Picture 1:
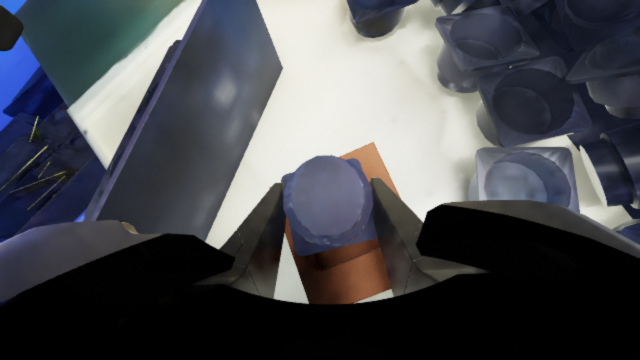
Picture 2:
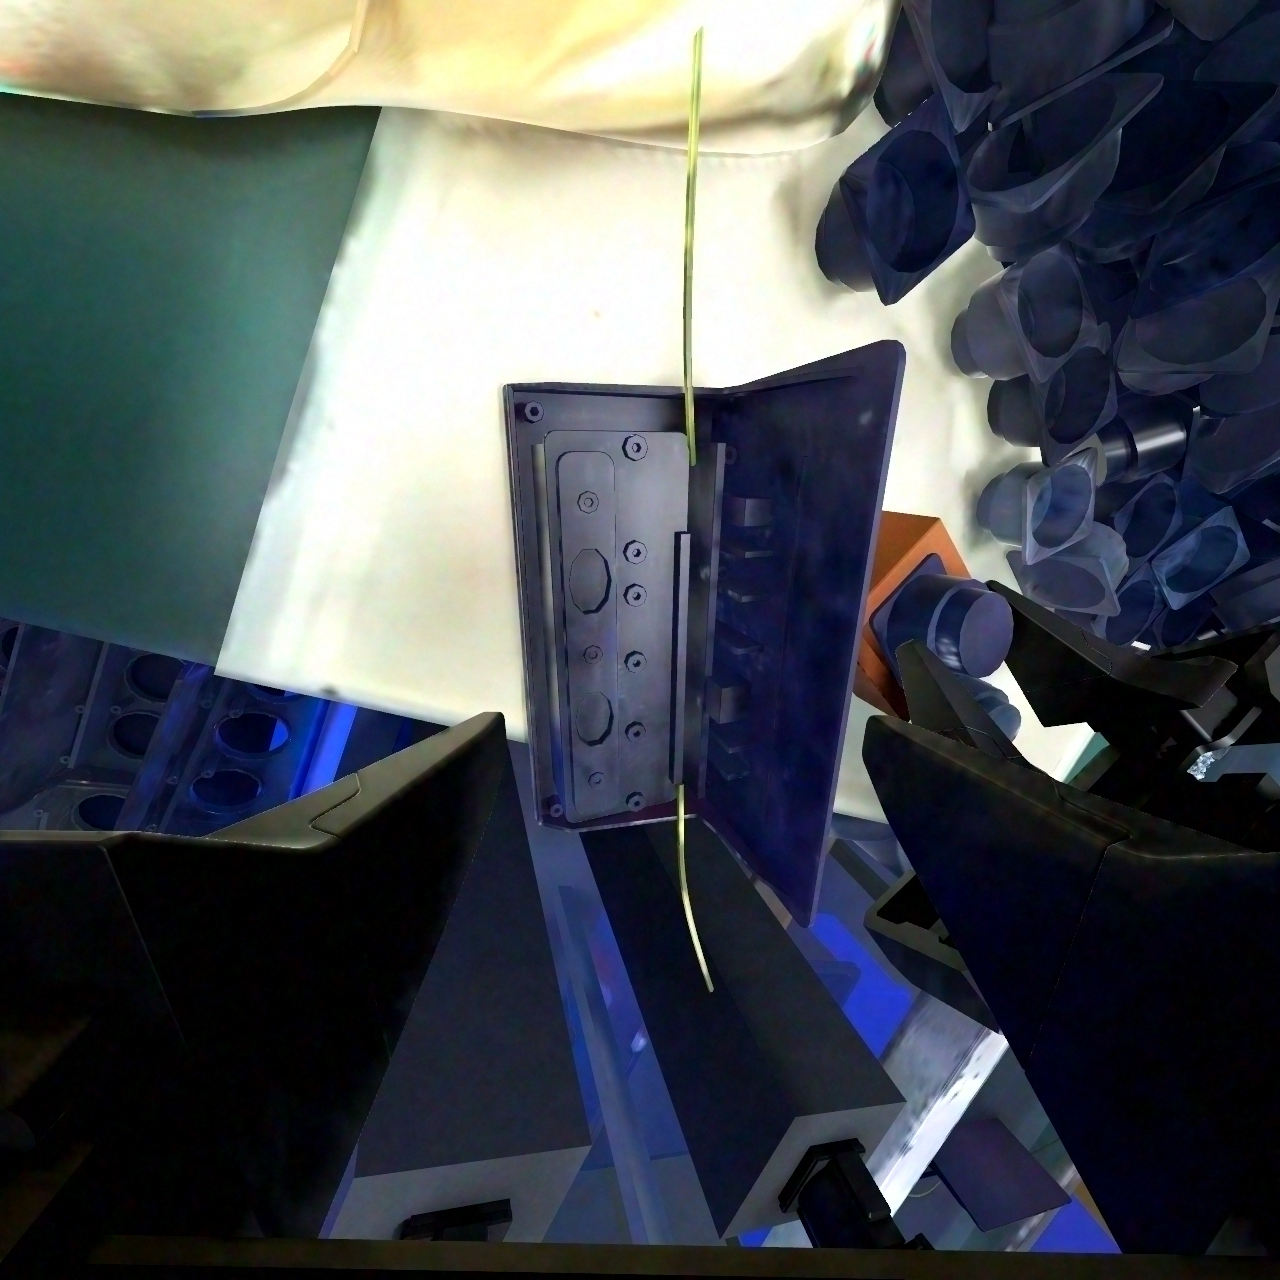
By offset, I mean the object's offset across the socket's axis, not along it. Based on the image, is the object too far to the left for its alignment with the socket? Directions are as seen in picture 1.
Yes

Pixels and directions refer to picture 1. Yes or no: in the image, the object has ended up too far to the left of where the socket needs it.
Yes

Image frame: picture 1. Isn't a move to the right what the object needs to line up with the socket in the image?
Yes

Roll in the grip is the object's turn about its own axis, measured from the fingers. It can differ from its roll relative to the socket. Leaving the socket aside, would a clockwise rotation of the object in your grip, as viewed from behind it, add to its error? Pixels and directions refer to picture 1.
No

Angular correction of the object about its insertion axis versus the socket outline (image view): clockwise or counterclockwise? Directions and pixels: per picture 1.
counterclockwise

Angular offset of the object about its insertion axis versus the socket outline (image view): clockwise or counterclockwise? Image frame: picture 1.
clockwise

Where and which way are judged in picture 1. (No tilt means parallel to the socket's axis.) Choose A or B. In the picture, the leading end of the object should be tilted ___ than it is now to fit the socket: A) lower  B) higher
B

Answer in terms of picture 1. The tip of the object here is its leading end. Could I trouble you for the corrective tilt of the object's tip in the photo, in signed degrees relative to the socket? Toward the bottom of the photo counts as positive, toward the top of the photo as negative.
-3.4°

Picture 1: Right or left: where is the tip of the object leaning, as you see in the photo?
left

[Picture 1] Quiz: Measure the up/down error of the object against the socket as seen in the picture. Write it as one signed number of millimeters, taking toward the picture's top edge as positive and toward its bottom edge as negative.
+6.1 mm

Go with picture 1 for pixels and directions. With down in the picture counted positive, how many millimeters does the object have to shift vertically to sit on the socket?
6.1 mm
